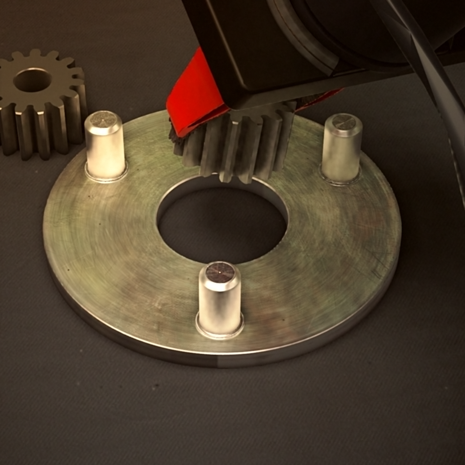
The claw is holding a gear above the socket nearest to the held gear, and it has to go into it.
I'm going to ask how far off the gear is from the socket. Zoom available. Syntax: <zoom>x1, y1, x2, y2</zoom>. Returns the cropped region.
<zoom>100, 60, 390, 350</zoom>
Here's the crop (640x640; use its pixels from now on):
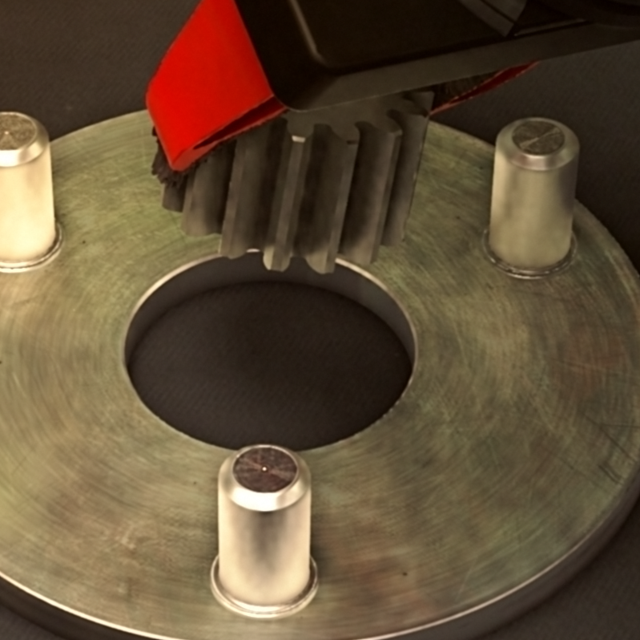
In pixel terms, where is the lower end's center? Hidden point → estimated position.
(283, 204)
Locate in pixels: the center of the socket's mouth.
(269, 346)
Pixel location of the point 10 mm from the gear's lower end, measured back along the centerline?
(292, 153)
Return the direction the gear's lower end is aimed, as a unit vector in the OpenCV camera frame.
[-0.15, 0.81, 0.57]
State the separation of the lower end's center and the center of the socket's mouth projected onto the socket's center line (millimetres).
31.1
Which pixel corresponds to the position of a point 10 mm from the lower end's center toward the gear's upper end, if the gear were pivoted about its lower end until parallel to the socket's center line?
(283, 159)
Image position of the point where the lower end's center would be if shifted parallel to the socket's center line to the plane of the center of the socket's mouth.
(281, 338)
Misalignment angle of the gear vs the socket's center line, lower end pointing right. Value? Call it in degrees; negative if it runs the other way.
-8
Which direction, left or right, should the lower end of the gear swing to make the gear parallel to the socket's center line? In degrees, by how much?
8 deg right
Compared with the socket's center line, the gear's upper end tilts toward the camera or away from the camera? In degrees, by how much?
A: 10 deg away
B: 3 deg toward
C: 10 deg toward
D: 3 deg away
A
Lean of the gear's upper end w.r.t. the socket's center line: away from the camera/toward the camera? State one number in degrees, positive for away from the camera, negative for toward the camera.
10
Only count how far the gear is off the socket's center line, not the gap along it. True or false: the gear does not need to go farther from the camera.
True
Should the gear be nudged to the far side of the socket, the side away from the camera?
No
